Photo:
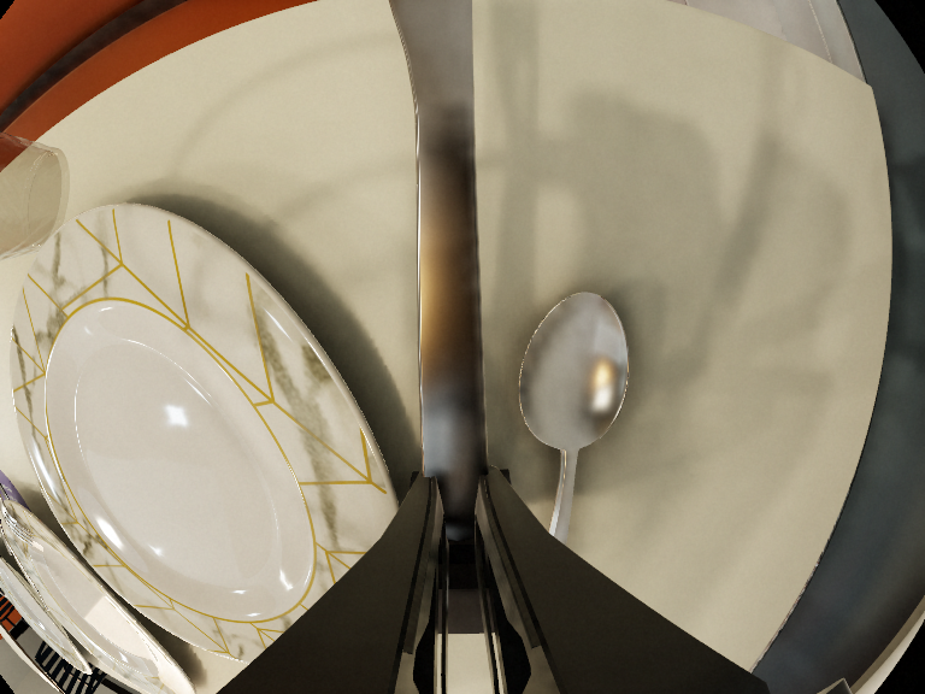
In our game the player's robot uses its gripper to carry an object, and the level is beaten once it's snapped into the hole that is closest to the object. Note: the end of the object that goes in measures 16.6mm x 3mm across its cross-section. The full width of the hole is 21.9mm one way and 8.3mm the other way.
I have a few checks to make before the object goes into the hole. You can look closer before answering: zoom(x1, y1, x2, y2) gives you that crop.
zoom(330, 330, 610, 610)
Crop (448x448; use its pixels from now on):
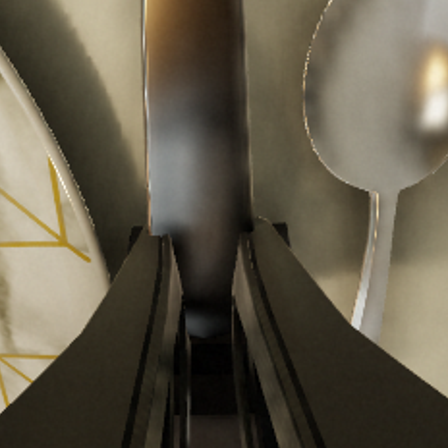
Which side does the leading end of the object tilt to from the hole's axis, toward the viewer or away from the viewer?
away
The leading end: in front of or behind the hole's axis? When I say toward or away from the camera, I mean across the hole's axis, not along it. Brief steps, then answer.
Leading end at (206, 331), hole at (217, 358)
Gap along the axis ≈ 3.1 mm
Pushed straight in, it lands at (207, 344)
Its miss has a component of 14.5 px away from the viewer
Scale that way ≈ 3.73 px/mm
Offset = 14.5 / 3.73 = 3.9 mm
Answer: behind
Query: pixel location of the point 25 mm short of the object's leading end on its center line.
(200, 231)
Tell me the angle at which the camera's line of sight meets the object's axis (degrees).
37
